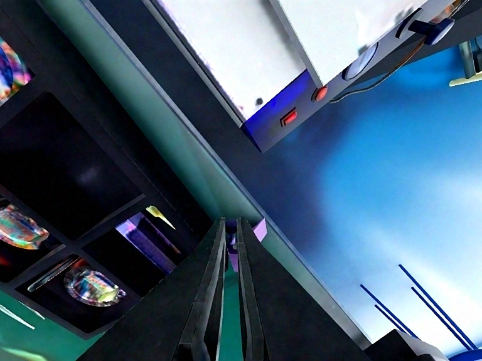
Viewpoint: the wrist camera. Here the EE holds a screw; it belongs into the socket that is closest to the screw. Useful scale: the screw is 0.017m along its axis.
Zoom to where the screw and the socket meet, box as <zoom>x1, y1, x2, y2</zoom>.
<zoom>200, 180, 300, 280</zoom>
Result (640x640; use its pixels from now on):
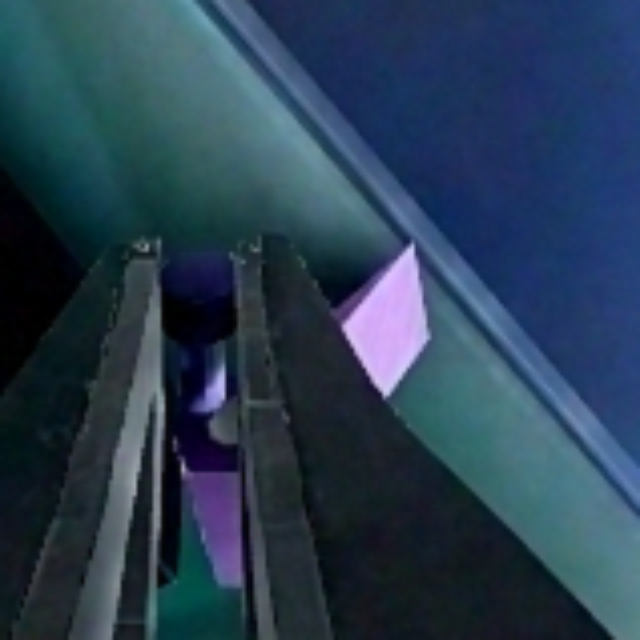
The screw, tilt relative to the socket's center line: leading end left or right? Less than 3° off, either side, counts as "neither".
Left
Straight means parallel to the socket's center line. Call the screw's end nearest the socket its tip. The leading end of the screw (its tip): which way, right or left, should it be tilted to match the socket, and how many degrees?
Right, 10.2°
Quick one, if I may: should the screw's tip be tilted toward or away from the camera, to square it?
Toward
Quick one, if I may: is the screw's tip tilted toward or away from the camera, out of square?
Away
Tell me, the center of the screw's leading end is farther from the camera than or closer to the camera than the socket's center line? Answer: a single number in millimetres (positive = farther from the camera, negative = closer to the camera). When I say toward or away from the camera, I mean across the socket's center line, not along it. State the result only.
2.3
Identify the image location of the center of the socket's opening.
(237, 420)
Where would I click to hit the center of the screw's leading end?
(202, 399)
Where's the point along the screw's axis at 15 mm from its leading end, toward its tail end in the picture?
(199, 289)
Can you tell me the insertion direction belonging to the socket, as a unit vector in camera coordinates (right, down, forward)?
[0.19, 0.93, 0.32]
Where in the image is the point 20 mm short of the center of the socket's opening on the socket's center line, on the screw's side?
(197, 266)
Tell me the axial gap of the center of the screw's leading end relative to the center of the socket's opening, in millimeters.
2.2 mm
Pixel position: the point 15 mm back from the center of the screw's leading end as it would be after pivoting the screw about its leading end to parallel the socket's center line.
(171, 286)
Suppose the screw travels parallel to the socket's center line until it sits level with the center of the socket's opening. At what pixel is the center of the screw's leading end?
(206, 414)
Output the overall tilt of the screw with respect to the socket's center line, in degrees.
11.8°
